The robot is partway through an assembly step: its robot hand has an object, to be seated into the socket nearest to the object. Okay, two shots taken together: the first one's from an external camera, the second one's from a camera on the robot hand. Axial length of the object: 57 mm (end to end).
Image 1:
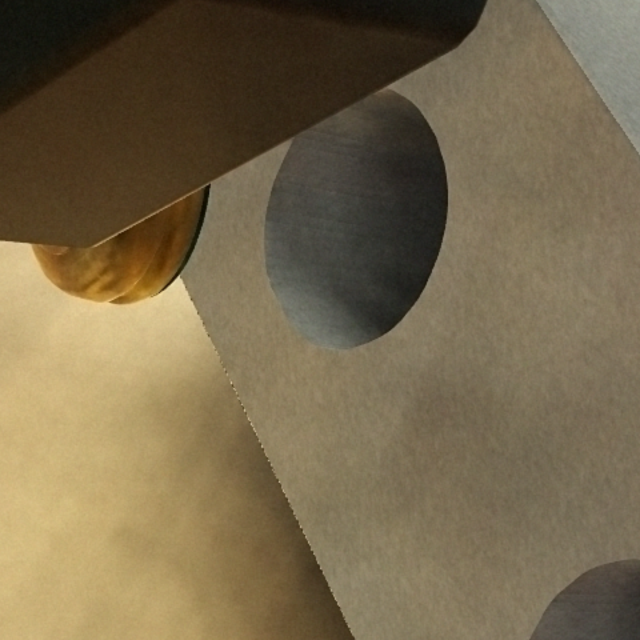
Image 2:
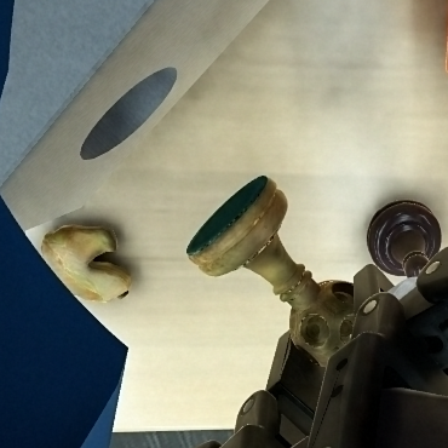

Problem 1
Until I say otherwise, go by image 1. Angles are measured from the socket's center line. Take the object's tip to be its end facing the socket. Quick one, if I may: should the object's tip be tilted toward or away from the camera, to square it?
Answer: Away
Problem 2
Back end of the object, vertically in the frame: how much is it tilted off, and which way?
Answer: 6°, down
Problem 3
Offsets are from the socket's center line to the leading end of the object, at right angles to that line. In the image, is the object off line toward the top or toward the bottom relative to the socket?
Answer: Toward the top
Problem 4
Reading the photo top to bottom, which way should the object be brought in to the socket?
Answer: Toward the bottom
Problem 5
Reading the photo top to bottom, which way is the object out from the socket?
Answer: Toward the top
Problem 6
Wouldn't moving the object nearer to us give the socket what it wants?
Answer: No
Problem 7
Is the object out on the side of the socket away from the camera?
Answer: No
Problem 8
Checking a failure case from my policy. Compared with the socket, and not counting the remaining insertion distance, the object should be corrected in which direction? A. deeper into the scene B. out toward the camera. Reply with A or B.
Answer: A
